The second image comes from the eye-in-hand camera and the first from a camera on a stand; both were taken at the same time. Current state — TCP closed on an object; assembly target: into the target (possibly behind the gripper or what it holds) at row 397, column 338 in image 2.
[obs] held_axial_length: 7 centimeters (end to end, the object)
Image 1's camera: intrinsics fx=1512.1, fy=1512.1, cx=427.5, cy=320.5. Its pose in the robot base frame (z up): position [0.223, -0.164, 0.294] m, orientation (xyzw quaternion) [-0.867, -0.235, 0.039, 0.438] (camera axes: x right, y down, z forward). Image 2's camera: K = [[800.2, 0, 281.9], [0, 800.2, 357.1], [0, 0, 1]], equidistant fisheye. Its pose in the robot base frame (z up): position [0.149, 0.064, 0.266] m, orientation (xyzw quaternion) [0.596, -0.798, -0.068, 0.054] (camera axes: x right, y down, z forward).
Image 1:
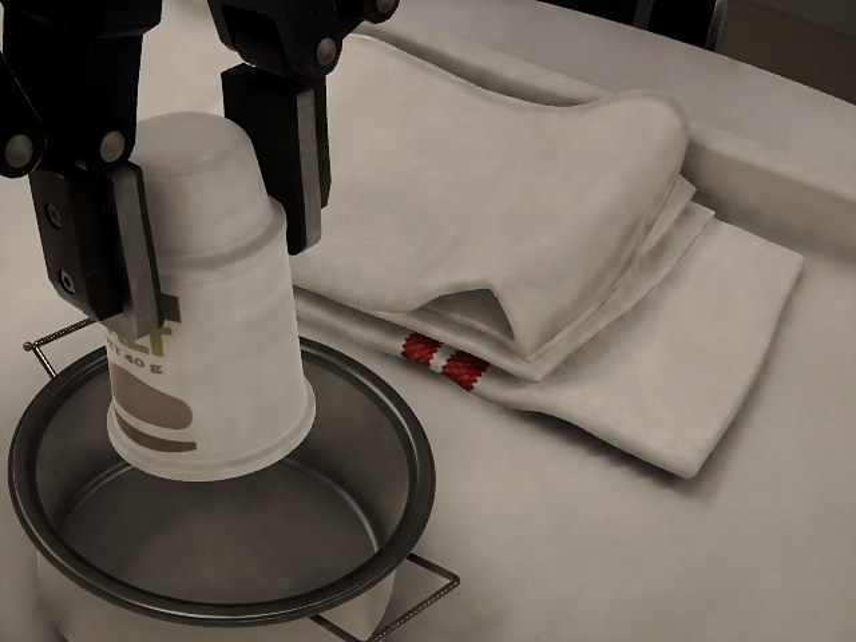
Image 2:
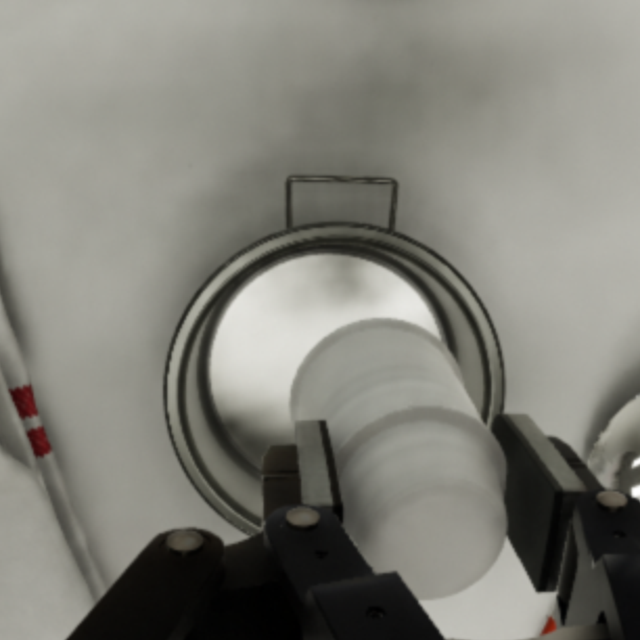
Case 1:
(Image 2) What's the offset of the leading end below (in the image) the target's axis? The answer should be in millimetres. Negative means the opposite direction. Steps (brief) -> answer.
Leading end at (377, 401), target at (338, 397)
Gap along the axis ≈ 20.3 mm
Pushed straight in, it lands at (368, 385)
Its miss has a component of 12.0 px up in the image
Scale that way ≈ 3.43 px/mm
Offset = 12.0 / 3.43 = 3.5 mm
Final answer: -3.5
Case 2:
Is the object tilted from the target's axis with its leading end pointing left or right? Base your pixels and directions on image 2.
Left
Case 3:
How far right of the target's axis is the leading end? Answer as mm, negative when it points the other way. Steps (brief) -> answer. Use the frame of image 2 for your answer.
Leading end at (377, 401), target at (338, 397)
Gap along the axis ≈ 20.3 mm
Pushed straight in, it lands at (368, 385)
Its miss has a component of 29.9 px right
Scale that way ≈ 3.49 px/mm
Offset = 29.9 / 3.49 = 8.6 mm
Final answer: 8.6
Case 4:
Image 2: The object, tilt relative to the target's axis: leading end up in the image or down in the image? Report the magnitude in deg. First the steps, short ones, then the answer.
Leading end at (377, 401)
50 mm back along its center line: (416, 496)
If it were straight, that would be at (407, 458)
The difference has a component of 39.5 px down in the image
At about 4.69 px/mm, that's 39.5 / 4.69 = 8.4 mm
Its tail end leans asin(8.4 / 50) = 10° that way, so its leading end points up in the image
Final answer: Up, 10°
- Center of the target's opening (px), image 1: (226, 457)
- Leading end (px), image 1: (212, 416)
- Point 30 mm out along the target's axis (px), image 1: (233, 359)
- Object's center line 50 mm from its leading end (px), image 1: (188, 221)
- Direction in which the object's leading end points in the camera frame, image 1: [0.02, 0.83, 0.56]
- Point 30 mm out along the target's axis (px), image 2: (347, 424)
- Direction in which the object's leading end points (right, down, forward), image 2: [-0.06, -0.34, 0.94]
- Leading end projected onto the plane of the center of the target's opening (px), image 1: (208, 481)
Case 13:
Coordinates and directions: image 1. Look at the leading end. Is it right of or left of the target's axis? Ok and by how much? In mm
Left, 3.8 mm
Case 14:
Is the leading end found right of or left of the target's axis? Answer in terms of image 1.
Left
